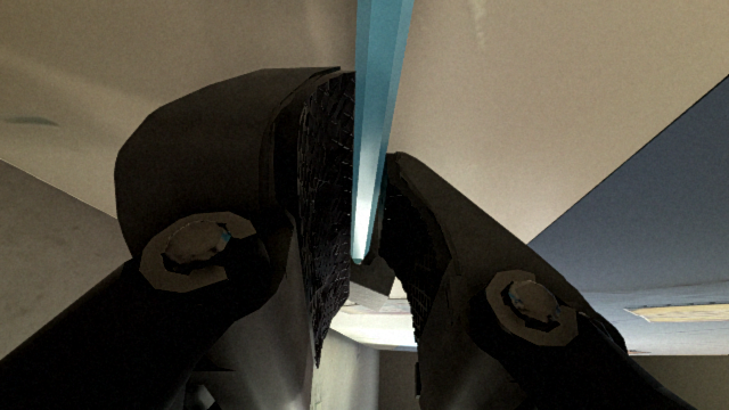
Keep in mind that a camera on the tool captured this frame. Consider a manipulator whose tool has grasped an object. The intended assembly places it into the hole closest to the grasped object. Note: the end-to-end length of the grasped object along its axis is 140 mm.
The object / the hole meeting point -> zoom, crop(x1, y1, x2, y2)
crop(310, 210, 430, 330)
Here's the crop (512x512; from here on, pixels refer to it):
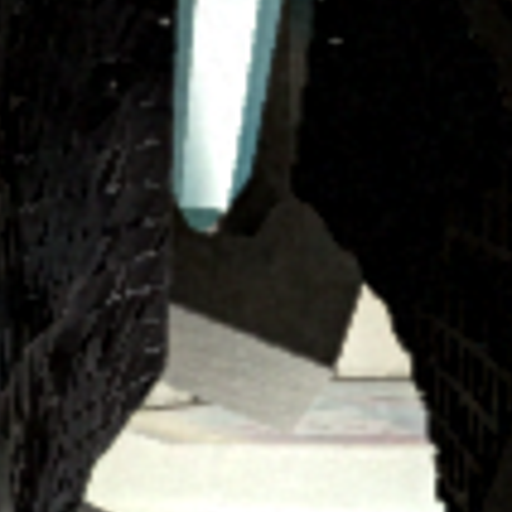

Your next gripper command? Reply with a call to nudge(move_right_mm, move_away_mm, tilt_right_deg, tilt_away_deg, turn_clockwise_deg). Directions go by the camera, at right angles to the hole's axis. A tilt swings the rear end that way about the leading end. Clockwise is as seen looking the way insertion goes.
nudge(3.0, 4.5, 0, -6, 0)

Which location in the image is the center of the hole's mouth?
[233, 196]

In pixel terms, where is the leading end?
[199, 229]

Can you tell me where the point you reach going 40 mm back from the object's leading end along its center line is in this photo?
[221, 24]

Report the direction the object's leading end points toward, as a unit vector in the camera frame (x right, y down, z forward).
[-0.06, 0.53, 0.84]

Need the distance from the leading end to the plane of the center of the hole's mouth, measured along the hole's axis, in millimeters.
2.6 mm

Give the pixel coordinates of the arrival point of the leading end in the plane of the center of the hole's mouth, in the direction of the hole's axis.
[198, 235]

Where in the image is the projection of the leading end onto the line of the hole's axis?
[234, 189]

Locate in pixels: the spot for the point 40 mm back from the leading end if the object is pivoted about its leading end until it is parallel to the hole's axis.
[212, 80]
